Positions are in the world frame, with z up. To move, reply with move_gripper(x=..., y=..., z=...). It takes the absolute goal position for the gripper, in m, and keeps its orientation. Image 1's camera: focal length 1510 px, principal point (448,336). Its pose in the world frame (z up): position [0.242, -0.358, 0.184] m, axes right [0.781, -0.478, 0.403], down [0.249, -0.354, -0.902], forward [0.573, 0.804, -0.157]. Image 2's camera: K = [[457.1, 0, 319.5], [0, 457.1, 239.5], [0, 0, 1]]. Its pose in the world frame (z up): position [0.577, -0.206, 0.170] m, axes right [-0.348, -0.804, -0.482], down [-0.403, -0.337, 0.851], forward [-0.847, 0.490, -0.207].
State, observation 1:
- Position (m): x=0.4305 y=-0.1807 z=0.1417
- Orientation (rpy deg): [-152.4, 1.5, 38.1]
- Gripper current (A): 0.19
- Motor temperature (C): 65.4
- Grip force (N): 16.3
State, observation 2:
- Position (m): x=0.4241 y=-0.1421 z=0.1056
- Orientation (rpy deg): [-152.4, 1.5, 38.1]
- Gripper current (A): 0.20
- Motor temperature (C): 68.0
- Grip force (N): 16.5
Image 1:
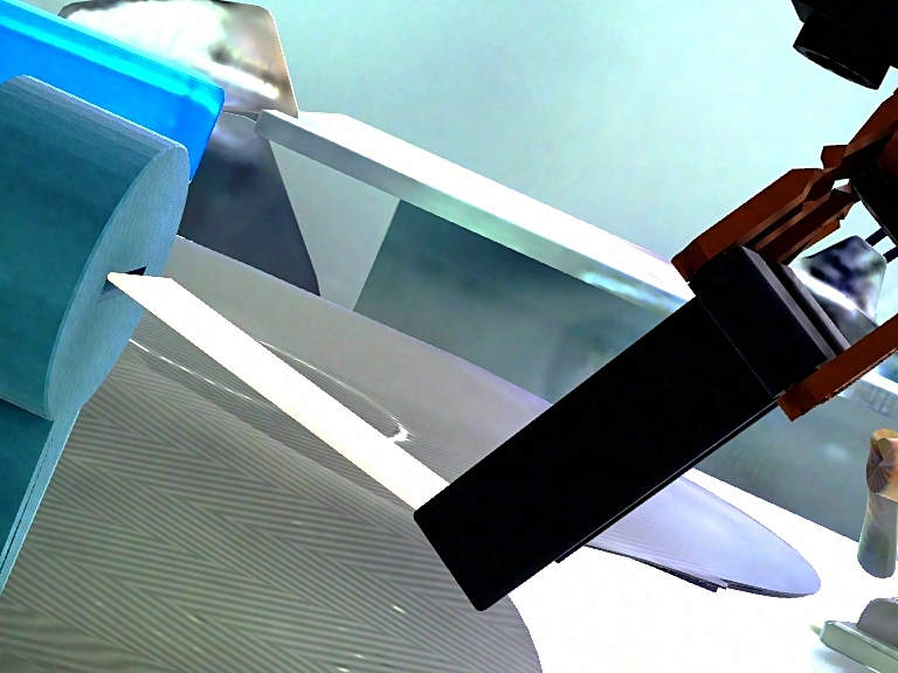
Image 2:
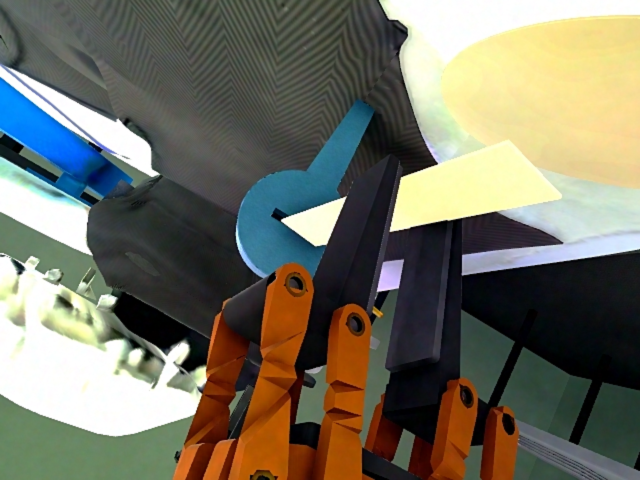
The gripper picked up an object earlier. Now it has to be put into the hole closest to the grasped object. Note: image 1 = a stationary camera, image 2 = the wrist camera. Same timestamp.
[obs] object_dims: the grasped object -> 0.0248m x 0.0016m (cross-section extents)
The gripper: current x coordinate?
0.4241
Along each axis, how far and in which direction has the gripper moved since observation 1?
x=-0.0064 y=0.0386 z=-0.0361
